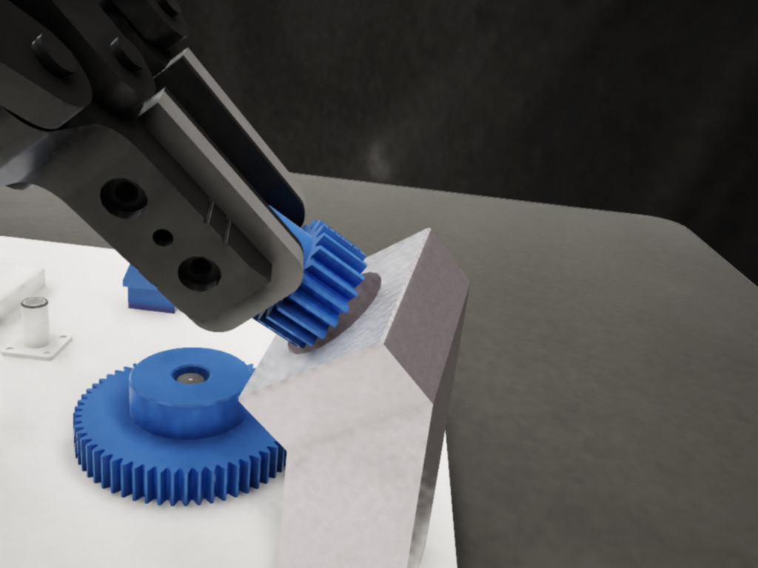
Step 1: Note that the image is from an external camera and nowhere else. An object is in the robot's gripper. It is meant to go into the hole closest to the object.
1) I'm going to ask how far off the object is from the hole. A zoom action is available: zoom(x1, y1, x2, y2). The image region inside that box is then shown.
zoom(210, 170, 440, 400)
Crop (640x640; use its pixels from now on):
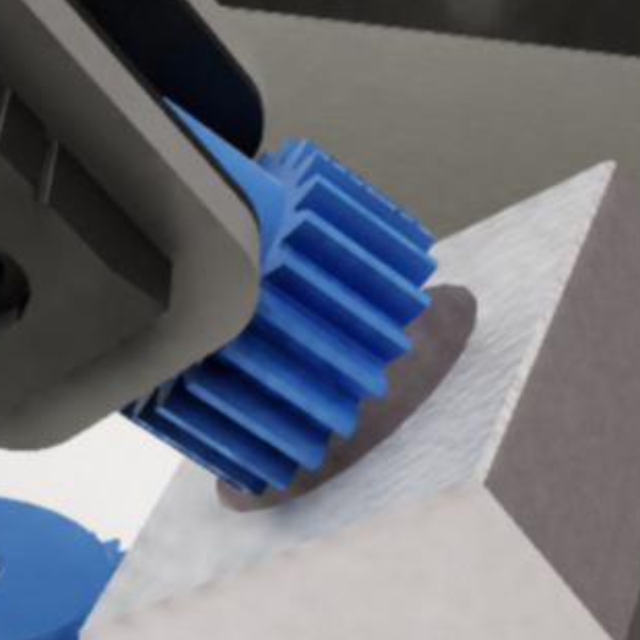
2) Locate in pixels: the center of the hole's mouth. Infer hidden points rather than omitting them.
(344, 394)
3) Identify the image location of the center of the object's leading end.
(331, 356)
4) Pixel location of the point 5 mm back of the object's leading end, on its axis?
(274, 318)
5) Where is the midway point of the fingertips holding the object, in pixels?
(86, 193)
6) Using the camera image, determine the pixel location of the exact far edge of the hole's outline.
(311, 353)
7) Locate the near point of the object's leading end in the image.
(375, 404)
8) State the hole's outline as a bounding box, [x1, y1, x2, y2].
[217, 285, 477, 511]
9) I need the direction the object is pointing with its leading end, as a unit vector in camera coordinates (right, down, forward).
[0.74, 0.53, 0.41]
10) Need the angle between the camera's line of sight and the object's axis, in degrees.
68
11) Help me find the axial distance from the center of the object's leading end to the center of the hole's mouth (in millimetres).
4.1
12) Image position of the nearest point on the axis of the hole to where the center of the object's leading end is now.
(309, 352)
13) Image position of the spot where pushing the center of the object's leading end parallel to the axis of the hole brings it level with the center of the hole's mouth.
(366, 398)
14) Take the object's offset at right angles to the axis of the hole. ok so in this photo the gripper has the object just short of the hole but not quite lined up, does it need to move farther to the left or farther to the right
farther to the left
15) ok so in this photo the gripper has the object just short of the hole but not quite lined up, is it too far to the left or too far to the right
too far to the right
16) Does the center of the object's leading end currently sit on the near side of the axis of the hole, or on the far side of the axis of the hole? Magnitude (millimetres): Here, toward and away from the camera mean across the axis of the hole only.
3.5 mm to the near side
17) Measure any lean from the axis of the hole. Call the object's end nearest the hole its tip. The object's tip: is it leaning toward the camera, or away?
away
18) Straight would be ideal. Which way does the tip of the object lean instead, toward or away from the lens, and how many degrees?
Away from the lens, 3°
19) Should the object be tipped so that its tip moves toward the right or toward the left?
Its tip should move toward the left.
